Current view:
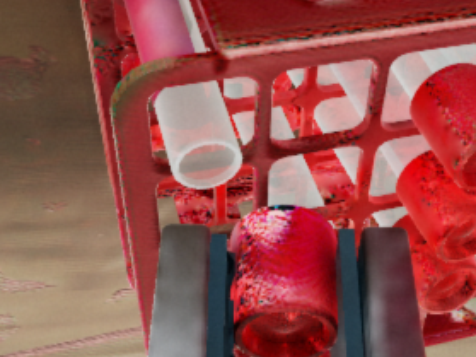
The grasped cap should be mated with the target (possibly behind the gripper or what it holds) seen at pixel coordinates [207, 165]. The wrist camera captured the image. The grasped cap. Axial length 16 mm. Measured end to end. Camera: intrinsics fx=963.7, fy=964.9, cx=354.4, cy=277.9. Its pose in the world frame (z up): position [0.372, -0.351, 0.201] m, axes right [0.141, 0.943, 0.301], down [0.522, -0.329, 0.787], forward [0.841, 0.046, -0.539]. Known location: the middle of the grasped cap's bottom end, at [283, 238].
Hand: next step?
Swing the grasped cap's tail end 14 deg to the right and 4 deg away from the viewer, pivoting on its leading end. Move the grasped cap 7 mm to the left and 9 mm away from the viewer. Then slide it straight on.
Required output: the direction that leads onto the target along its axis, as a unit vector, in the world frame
[0.00, 0.00, -1.00]
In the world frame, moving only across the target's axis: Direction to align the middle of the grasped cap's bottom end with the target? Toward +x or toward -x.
+x
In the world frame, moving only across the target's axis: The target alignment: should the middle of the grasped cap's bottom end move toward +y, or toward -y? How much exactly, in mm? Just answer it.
8 mm -y
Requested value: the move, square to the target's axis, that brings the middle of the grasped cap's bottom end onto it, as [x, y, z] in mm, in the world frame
[8.3, -7.8, 0.0]
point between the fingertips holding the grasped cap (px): [284, 273]
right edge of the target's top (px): [242, 155]
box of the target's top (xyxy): [172, 139, 243, 190]
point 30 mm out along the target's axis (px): [254, 319]
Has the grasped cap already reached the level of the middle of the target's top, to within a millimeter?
no
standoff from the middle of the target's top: 24 mm
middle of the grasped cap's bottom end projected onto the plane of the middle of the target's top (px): [241, 115]
